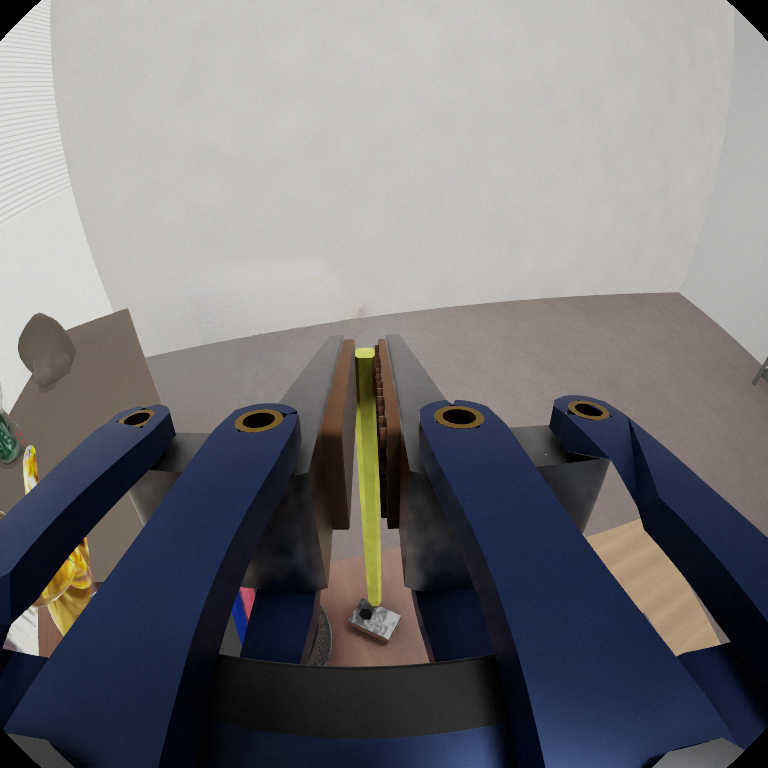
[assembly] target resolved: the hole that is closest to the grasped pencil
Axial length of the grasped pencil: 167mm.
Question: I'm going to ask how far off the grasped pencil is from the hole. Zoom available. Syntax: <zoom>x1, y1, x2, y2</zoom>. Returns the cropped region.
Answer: <zoom>320, 570, 420, 670</zoom>
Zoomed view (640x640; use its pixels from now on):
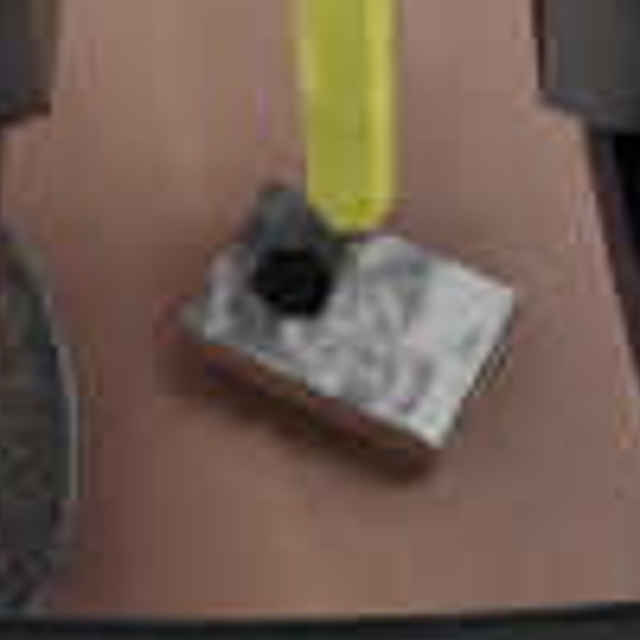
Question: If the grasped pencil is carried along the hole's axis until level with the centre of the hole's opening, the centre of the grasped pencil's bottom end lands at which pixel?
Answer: (355, 256)
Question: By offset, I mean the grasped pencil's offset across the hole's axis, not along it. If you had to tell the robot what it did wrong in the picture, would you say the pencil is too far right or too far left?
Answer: I'd say it's too far right.
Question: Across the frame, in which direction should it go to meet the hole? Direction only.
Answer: left
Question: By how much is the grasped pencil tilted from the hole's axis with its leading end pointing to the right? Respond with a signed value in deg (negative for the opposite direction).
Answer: 0
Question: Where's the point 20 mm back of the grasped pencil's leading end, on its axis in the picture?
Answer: (349, 162)
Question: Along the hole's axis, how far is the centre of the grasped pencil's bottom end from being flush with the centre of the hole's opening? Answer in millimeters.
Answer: Unclear from nearly end-on: about 0 to 12 mm. A look from the side would help.
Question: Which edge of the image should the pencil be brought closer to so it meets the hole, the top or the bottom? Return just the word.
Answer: bottom
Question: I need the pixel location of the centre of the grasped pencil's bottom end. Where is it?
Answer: (354, 247)
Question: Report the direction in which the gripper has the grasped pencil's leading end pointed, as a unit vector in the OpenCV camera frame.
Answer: [0.00, 0.86, 0.51]
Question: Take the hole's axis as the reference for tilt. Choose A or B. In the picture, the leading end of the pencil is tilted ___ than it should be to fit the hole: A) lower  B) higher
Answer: A
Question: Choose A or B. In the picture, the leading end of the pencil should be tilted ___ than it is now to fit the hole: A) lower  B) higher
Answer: B
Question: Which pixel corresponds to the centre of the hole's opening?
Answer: (293, 282)
